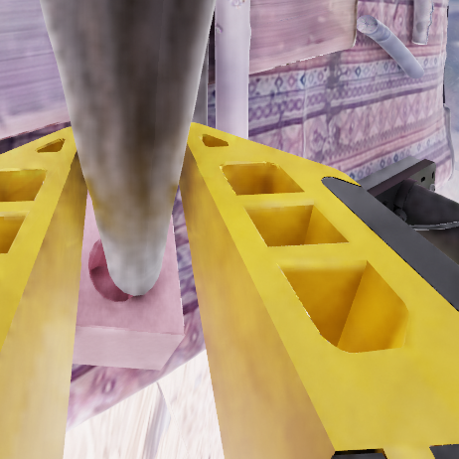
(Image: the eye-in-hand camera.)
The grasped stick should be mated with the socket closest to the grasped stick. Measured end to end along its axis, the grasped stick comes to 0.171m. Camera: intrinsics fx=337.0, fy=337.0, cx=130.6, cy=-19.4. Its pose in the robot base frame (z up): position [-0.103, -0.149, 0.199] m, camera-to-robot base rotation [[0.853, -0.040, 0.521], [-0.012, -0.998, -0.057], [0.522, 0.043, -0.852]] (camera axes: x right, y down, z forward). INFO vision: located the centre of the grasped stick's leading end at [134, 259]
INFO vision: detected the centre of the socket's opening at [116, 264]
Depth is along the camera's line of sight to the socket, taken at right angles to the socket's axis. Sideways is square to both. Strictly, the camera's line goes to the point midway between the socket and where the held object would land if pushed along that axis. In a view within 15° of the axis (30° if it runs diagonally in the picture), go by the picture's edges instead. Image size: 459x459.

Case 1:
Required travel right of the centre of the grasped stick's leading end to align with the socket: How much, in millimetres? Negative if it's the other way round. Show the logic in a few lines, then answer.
Leading end at [134, 259], socket at [116, 264]
Gap along the axis ≈ 5.8 mm
Pushed straight in, it lands at [131, 266]
Its miss has a component of 14.6 px right
Scale that way ≈ 2.61 px/mm
Offset = 14.6 / 2.61 = 5.6 mm
Answer: -5.6
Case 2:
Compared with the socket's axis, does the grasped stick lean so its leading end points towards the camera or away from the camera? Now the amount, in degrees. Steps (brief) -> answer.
Leading end at [134, 259]
50 mm back along its center line: [133, 221]
If it were straight, that would be at [168, 184]
The difference has a component of 45.0 px towards the camera
At about 2.91 px/mm, that's 45.0 / 2.91 = 15.5 mm
Its tail end leans asin(15.5 / 50) = 18° that way, so its leading end points away from the camera
Answer: 18 degrees away
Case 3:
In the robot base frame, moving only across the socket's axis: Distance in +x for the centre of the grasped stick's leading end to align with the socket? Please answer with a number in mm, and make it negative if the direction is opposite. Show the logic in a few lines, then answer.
Move right ≈ -5.6 mm, along [0.58, -0.37, 0.73]
Move away from the camera ≈ -2.7 mm, along [0.82, 0.26, -0.52]
x: -5.6 × 0.58 + -2.7 × 0.82 = -5.5 mm
Answer: -5.5
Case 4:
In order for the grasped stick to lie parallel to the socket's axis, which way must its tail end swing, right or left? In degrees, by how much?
6 degrees right
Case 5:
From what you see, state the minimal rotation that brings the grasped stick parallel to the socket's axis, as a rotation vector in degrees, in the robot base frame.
[-5, 8, -16]
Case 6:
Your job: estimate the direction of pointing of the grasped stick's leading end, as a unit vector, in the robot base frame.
[0.31, -0.80, -0.51]
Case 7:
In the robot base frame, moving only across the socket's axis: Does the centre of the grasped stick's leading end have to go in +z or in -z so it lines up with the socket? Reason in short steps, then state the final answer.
Move right ≈ -5.6 mm, along [0.58, -0.37, 0.73]
Move away from the camera ≈ -2.7 mm, along [0.82, 0.26, -0.52]
z: -5.6 × 0.73 + -2.7 × -0.52 = -2.7 mm
Answer: -z
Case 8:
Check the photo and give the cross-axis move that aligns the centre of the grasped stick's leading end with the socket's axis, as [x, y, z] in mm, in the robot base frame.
[-5.4, 1.4, -2.7]
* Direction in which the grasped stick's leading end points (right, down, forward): [0.01, 0.77, 0.64]
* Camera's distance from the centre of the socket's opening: 18.1 cm
